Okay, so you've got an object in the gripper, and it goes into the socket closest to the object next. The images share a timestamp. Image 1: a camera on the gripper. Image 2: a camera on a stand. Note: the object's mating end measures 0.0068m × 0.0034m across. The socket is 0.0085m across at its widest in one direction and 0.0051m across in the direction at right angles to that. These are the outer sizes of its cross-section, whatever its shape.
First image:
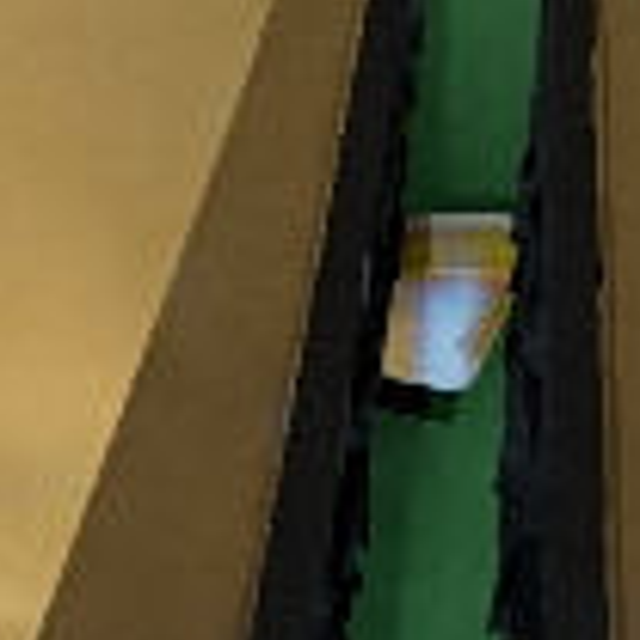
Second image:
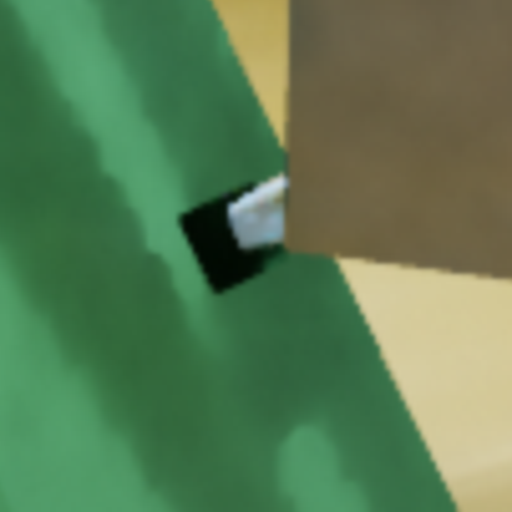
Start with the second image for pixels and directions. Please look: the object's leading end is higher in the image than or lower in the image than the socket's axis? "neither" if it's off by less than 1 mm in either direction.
neither
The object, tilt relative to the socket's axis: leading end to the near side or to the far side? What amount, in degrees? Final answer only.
7° to the near side
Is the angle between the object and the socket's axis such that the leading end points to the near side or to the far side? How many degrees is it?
7° to the near side
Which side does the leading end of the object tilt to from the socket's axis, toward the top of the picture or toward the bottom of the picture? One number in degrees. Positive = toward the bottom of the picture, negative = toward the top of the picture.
-6
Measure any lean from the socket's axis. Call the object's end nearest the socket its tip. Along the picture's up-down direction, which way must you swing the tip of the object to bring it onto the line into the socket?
Downward
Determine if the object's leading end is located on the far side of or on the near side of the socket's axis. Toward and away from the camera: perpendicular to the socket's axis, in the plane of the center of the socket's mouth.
Near side
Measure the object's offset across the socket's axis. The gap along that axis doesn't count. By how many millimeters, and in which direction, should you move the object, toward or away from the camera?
1.6 mm away from the camera
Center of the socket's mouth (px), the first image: (393, 364)
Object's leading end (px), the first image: (426, 368)
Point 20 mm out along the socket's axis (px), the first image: (482, 237)
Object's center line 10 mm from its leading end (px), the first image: (452, 284)
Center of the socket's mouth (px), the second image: (234, 237)
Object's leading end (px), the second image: (243, 221)
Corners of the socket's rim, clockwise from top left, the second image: (175, 216), (254, 179), (292, 258), (214, 296)
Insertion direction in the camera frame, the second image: [-0.71, 0.39, 0.59]
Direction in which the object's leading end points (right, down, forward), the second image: [-0.81, 0.31, 0.49]
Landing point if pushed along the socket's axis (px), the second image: (215, 235)
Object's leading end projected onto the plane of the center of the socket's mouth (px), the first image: (417, 381)
